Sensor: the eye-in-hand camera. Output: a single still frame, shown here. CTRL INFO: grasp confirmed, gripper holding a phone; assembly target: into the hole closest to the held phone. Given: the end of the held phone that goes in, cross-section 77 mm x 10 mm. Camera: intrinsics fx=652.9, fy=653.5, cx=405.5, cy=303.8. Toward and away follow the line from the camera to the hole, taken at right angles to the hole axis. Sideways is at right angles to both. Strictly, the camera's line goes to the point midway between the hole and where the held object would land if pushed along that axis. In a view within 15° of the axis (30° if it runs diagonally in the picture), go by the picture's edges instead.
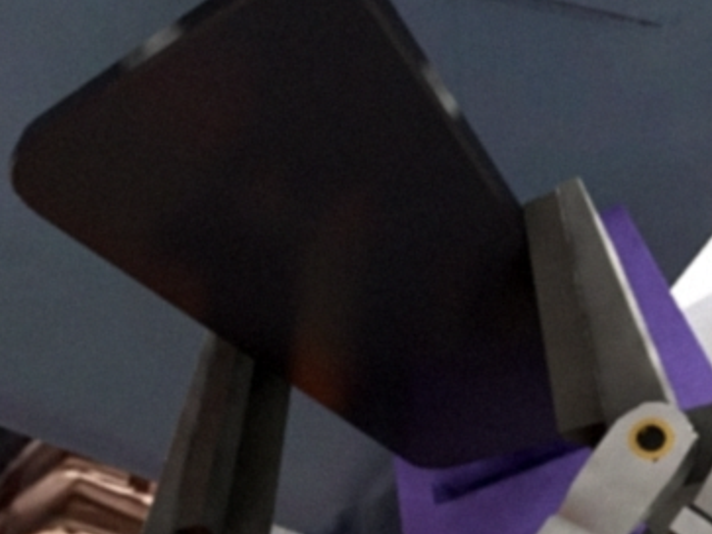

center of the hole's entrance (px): (533, 451)
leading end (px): (525, 436)
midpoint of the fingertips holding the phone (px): (394, 252)
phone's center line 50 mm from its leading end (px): (455, 368)
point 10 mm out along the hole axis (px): (521, 439)
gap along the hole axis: 8.8 mm
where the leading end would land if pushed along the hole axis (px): (536, 447)
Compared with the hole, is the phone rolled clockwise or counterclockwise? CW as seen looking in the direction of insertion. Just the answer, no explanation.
clockwise
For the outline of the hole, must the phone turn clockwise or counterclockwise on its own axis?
counterclockwise
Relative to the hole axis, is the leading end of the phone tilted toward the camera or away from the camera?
away
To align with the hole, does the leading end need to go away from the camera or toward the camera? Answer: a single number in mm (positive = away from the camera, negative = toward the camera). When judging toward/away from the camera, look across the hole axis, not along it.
-0.3
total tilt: 2 degrees
